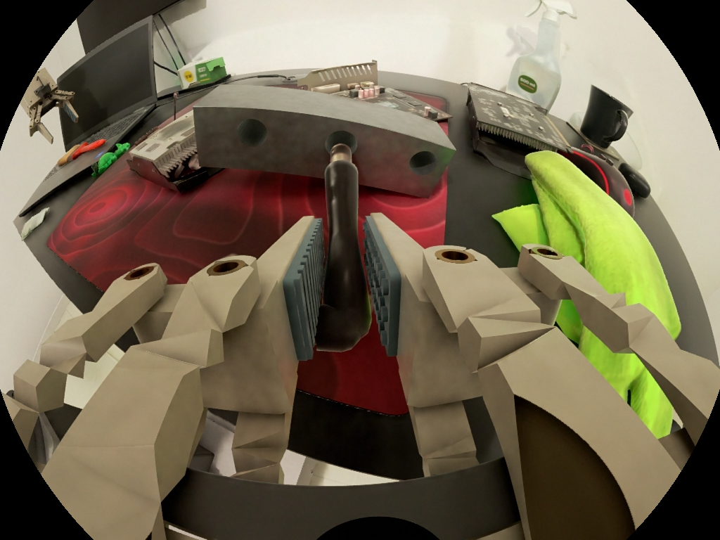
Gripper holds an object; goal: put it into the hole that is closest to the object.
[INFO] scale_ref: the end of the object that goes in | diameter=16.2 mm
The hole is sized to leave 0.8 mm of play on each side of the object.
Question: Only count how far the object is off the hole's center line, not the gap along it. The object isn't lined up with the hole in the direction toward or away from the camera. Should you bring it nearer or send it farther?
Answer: Nearer
